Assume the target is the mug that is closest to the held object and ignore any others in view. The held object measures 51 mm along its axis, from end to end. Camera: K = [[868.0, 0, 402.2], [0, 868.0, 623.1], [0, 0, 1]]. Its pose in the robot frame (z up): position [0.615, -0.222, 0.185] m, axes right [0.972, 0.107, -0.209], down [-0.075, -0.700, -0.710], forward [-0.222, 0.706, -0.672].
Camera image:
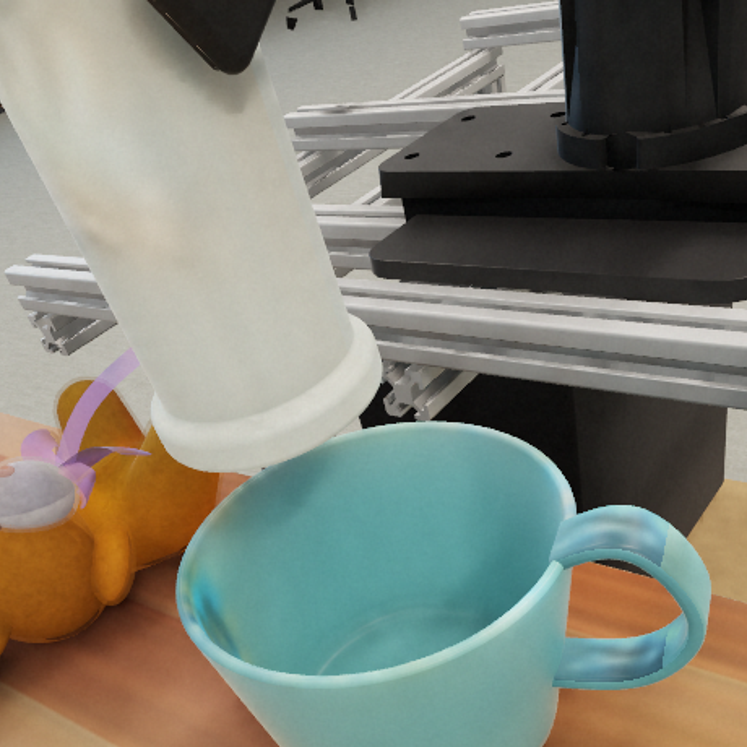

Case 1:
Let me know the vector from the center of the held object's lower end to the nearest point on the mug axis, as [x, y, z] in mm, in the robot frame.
[7.0, 1.1, 0.0]
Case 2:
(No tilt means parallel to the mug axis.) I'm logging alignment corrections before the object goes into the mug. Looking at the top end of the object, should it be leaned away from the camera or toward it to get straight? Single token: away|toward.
away
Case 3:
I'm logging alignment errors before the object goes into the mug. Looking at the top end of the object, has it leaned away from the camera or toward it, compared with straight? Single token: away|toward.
toward
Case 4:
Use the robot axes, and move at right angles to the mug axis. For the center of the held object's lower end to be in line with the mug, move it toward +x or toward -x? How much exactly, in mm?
+x, 7.0 mm
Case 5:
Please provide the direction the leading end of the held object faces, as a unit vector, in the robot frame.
[0.04, 0.05, -1.00]
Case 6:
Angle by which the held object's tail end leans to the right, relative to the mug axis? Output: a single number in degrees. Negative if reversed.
-3
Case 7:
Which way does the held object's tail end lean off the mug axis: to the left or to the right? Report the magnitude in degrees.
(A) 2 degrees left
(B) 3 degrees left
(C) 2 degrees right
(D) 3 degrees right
B
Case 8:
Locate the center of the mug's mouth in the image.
(369, 531)
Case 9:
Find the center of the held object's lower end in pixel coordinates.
(273, 402)
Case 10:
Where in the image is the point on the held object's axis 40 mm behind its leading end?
(122, 48)
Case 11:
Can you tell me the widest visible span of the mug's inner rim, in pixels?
386 px
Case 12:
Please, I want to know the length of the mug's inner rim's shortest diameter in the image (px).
230 px
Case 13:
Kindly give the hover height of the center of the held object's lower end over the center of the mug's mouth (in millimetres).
22.8 mm
